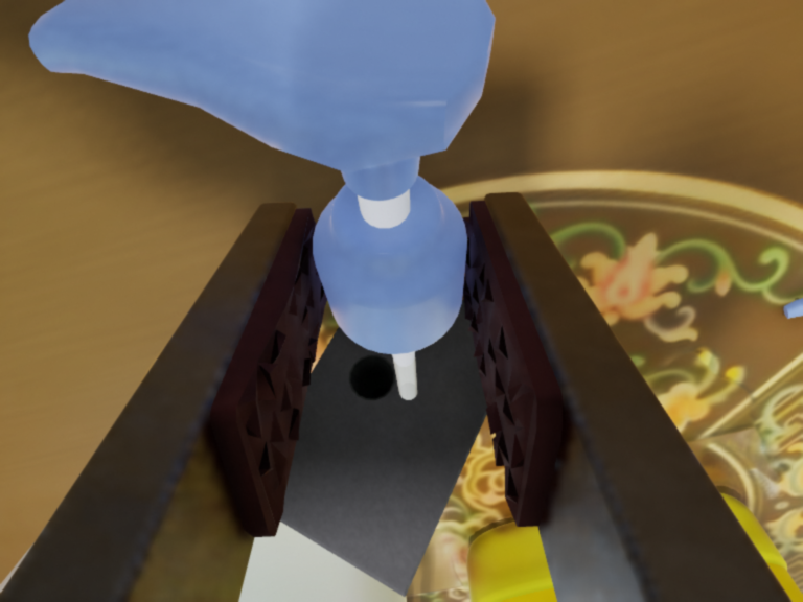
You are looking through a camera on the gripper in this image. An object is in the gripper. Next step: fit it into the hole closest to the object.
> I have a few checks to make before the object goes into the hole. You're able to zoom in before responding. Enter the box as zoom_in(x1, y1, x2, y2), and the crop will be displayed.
zoom_in(280, 260, 500, 480)
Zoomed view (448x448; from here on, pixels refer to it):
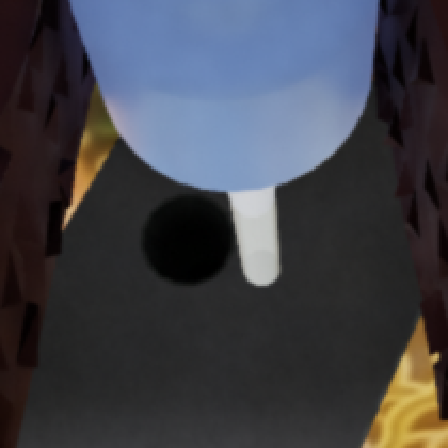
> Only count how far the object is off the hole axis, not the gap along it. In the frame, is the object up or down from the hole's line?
It's down from the line in the frame.
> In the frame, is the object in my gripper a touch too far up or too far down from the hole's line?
down
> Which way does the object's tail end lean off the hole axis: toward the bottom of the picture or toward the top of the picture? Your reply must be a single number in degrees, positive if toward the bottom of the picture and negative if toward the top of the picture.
-1.9
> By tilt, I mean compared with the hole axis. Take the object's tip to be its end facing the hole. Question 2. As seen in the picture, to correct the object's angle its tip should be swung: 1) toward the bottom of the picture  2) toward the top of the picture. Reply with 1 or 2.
2
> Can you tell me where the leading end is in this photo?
(261, 267)
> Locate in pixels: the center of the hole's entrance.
(187, 238)
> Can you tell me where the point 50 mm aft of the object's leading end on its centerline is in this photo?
(241, 105)
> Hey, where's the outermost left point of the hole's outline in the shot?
(143, 239)
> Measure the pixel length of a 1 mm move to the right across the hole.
7.5
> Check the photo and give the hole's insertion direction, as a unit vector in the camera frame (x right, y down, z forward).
[0.04, 0.40, 0.91]
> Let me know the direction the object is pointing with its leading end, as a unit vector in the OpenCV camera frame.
[0.05, 0.43, 0.90]
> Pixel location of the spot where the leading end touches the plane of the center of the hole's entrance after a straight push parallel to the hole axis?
(262, 274)
